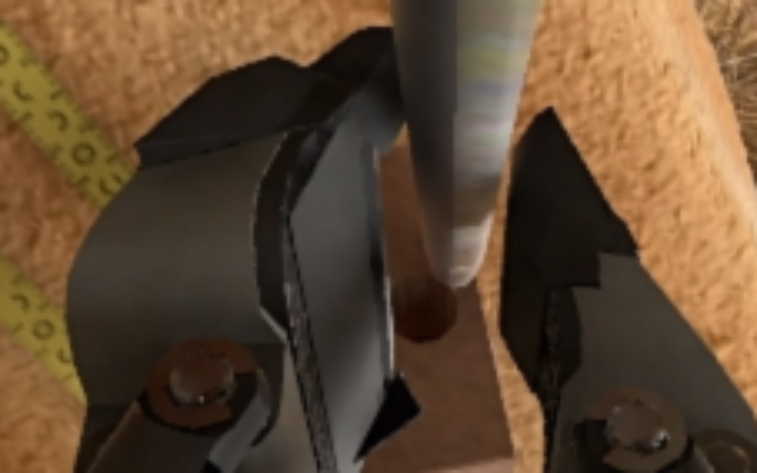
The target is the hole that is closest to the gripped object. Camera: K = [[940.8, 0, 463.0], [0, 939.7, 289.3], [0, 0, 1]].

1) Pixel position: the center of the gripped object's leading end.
[454, 265]
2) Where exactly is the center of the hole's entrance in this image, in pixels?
[420, 307]
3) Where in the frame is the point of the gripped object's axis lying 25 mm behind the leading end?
[455, 244]
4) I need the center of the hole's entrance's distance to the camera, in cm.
20.5 cm
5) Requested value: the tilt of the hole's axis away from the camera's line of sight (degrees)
24
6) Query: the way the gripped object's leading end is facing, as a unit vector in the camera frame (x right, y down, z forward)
[-0.02, 0.13, 0.99]
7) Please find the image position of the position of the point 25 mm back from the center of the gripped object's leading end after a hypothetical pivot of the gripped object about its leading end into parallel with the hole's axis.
[454, 206]
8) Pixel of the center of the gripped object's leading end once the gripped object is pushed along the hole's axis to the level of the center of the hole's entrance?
[454, 273]
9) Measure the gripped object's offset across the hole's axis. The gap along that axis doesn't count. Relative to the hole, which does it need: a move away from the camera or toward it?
toward
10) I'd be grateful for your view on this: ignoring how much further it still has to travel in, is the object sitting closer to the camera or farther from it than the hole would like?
farther
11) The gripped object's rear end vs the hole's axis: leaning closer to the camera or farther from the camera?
closer
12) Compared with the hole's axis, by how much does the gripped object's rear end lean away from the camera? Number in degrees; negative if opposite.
-18
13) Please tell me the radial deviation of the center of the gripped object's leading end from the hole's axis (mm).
11
